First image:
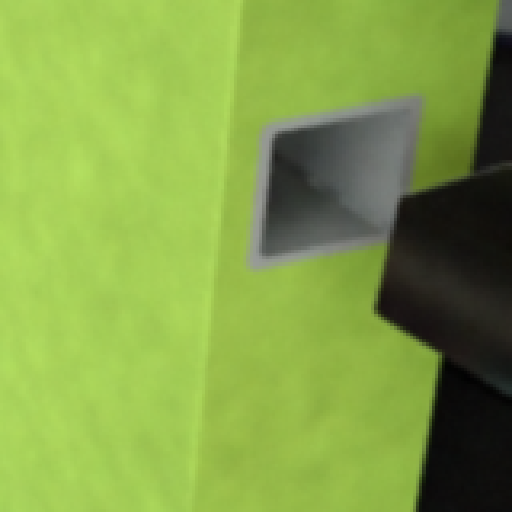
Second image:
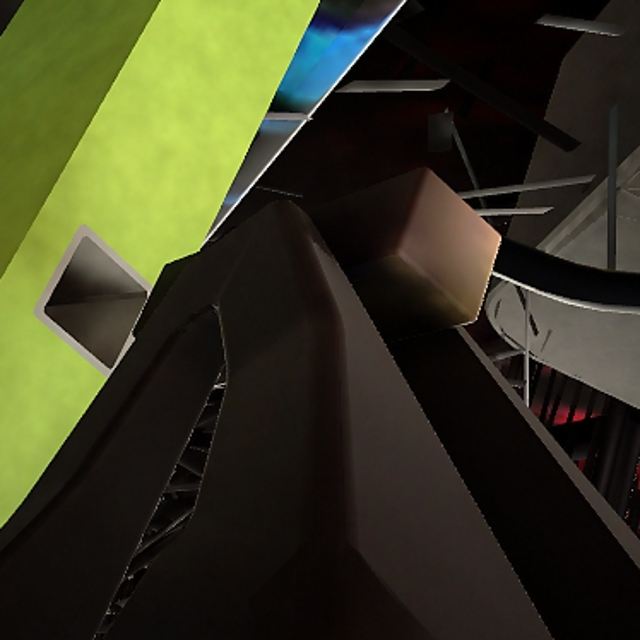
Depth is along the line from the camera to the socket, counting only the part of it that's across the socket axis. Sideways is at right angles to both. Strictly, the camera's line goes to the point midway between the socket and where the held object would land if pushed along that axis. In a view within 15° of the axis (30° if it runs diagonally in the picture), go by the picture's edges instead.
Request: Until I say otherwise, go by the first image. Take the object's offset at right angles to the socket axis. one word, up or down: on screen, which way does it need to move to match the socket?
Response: down

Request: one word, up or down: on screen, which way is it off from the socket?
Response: up

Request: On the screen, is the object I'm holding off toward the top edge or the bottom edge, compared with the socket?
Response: top

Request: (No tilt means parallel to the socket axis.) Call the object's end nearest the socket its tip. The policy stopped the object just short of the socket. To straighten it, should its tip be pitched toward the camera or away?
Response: Its tip should be pitched away from the camera.

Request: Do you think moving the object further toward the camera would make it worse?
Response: Yes

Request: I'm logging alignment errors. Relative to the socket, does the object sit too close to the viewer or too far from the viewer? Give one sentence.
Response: It sits too close to the viewer.

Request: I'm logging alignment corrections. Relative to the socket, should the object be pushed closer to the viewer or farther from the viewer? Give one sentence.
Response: It should be pushed farther from the viewer.
